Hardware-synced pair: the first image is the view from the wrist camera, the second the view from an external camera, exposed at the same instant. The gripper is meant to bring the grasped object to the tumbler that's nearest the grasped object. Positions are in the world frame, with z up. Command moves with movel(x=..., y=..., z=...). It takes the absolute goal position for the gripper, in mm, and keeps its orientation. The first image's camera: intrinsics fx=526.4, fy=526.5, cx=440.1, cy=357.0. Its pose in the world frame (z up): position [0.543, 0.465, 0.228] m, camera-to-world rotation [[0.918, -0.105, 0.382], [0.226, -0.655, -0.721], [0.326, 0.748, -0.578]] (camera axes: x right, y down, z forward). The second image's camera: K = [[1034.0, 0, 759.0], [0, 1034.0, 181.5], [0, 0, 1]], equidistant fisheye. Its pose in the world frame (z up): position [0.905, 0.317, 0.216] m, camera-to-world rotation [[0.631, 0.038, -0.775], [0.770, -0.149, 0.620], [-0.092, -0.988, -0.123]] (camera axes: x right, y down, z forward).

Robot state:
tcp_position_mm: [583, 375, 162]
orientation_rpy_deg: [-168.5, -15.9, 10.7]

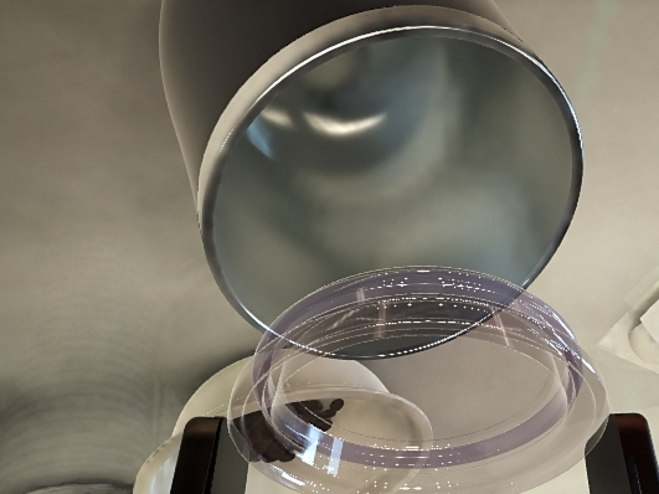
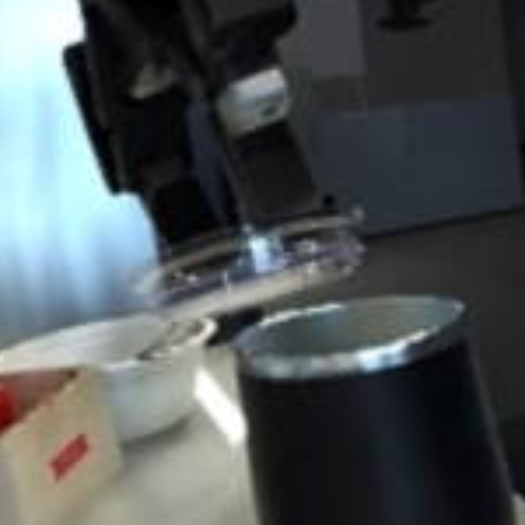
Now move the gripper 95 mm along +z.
movel(x=583, y=375, z=257)
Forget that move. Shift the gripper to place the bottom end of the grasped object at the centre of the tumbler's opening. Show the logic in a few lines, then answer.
Now at [583, 375, 162]
Move by [-3, 28, -15]
x: 583 - 3 = 580
y: 375 + 28 = 403
z: 162 - 15 = 147
Final answer: movel(x=580, y=403, z=147)
